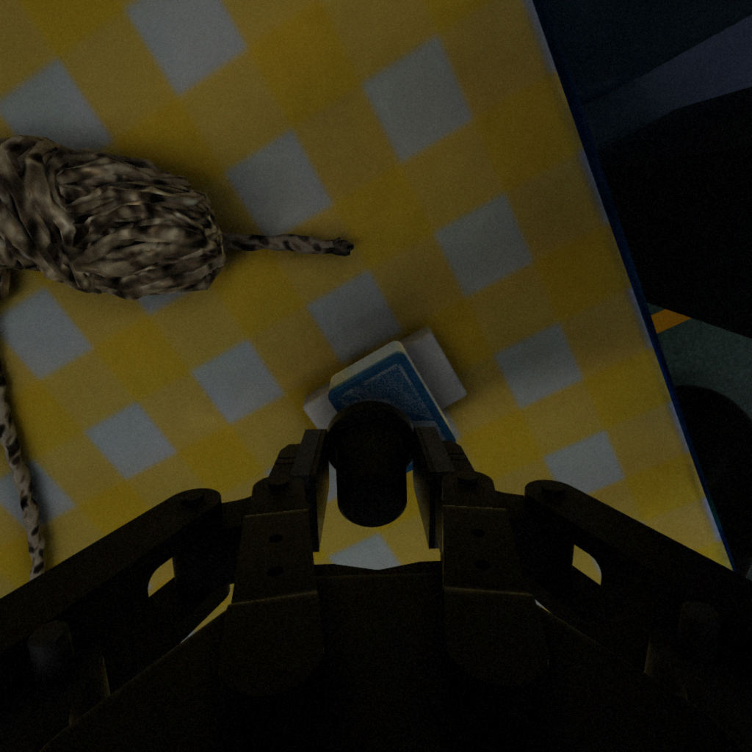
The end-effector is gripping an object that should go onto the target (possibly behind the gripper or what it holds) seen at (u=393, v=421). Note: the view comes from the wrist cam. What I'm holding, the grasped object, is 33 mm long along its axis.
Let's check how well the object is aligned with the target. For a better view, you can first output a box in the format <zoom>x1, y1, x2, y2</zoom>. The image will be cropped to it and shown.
<zoom>170, 280, 460, 570</zoom>
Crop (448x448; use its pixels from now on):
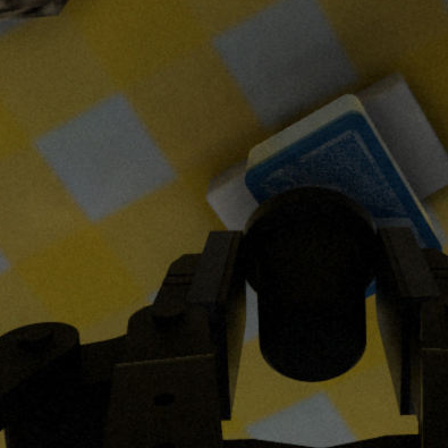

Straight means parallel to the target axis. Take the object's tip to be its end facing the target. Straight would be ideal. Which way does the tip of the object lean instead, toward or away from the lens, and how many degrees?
Toward the lens, 10°

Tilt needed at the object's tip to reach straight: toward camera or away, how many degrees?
Away, 10°

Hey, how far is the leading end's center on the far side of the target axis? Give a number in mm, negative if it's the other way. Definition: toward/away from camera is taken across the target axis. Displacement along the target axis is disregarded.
2.6

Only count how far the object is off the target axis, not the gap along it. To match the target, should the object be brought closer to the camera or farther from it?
Closer

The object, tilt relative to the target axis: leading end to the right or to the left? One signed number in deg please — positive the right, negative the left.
1
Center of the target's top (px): (346, 218)
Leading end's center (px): (310, 241)
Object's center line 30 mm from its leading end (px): (313, 337)
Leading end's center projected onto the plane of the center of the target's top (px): (309, 232)
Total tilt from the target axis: 10°
